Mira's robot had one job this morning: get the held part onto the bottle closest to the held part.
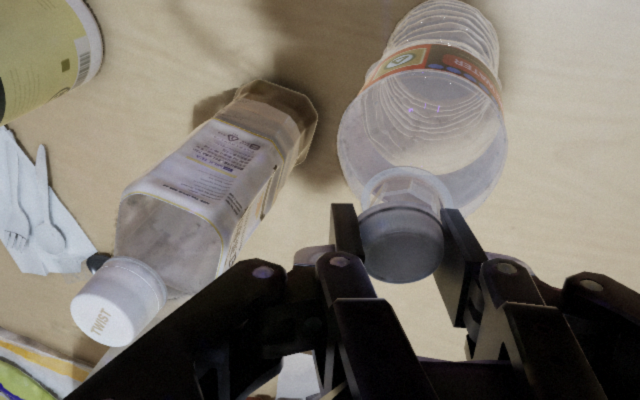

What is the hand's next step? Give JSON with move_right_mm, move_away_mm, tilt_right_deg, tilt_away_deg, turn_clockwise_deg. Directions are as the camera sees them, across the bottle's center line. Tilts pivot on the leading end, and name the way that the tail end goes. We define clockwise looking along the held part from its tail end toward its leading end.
{"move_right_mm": 1.5, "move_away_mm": -2.8, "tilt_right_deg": -15, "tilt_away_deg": -5, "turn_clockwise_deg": 0}
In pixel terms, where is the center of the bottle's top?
[403, 220]
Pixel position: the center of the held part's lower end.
[395, 233]
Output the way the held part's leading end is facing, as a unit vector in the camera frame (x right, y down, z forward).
[0.01, -0.63, 0.78]
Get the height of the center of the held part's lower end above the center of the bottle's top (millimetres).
4
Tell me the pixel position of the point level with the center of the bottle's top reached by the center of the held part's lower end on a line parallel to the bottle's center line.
[397, 226]
